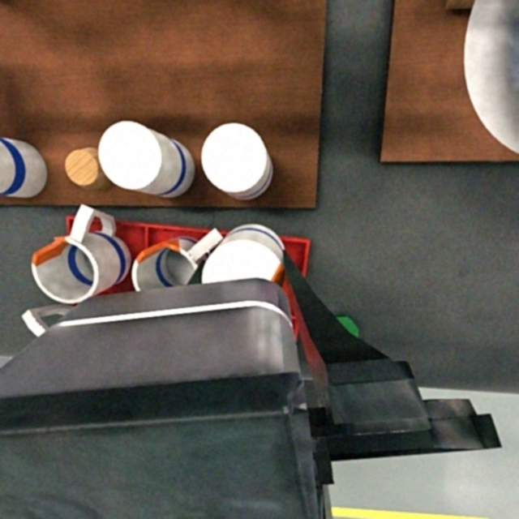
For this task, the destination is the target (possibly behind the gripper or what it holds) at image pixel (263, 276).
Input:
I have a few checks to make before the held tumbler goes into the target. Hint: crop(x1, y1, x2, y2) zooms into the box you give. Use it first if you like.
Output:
crop(160, 130, 400, 370)
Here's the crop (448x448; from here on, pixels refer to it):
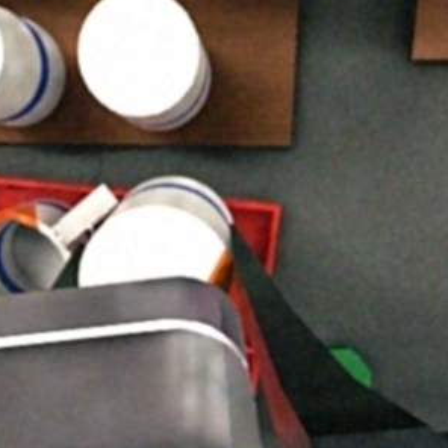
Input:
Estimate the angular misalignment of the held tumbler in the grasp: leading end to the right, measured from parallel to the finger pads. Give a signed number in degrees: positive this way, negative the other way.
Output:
-0.2
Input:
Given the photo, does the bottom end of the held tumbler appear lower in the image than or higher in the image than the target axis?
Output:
higher
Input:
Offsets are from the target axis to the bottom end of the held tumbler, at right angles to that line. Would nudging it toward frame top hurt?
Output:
Yes
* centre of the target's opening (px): (193, 274)
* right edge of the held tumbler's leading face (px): (235, 239)
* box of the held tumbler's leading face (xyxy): [110, 176, 234, 298]
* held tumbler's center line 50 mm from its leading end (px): (160, 269)
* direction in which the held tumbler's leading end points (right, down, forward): [0.04, -0.20, 0.98]
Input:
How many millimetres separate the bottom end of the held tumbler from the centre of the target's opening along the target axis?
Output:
Unclear from this far: probably 37 to 64 mm. A closer look would help.
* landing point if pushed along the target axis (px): (179, 220)
